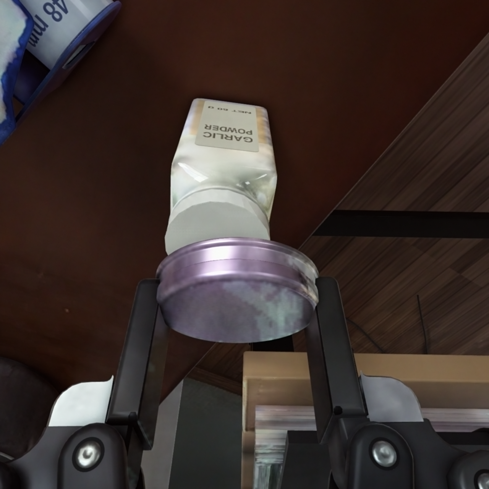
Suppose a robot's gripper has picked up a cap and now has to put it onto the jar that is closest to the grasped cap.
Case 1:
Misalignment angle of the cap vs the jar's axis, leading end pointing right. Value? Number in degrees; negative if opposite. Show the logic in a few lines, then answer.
Leading end at [237, 280]
10 mm back along its center line: [237, 313]
If it were straight, that would be at [237, 306]
The difference has a component of 1.2 px right
At about 3.81 px/mm, that's 1.2 / 3.81 = 0.3 mm
Its rear end leans asin(0.3 / 10) = 2° that way, so its leading end points left
Final answer: -2

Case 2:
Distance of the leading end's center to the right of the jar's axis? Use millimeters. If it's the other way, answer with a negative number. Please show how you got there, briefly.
Leading end at [237, 280], jar at [217, 246]
Gap along the axis ≈ 33.4 mm
Pushed straight on, it lands at [238, 215]
Its miss has a component of 19.3 px right
Scale that way ≈ 2.8 px/mm
Offset = 19.3 / 2.8 = 6.9 mm
Final answer: 6.9

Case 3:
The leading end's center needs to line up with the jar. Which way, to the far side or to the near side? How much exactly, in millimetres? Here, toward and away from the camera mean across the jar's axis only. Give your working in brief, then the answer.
Leading end at [237, 280], jar at [217, 246]
Gap along the axis ≈ 33.4 mm
Pushed straight on, it lands at [238, 215]
Its miss has a component of 32.7 px to the near side
Scale that way ≈ 2.28 px/mm
Offset = 32.7 / 2.28 = 14.3 mm
Final answer: 14.3 mm to the far side

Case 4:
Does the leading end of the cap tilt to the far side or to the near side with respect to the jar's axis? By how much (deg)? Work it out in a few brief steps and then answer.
If it were straight, the cap would be seen about 43° from end-on
It's seen about 61° from end-on
Its rear end leans 61 - 43 = 18° to the far side, so its leading end points to the near side
Final answer: 18° to the near side

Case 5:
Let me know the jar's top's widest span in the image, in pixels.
105

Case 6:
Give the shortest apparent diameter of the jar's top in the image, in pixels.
83

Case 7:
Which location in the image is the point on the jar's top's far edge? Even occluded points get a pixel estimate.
[216, 285]

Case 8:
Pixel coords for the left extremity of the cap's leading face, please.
[156, 278]

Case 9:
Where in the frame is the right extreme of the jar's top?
[270, 249]

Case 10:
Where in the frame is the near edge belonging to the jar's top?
[219, 201]

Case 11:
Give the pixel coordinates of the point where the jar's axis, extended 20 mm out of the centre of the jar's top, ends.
[214, 284]
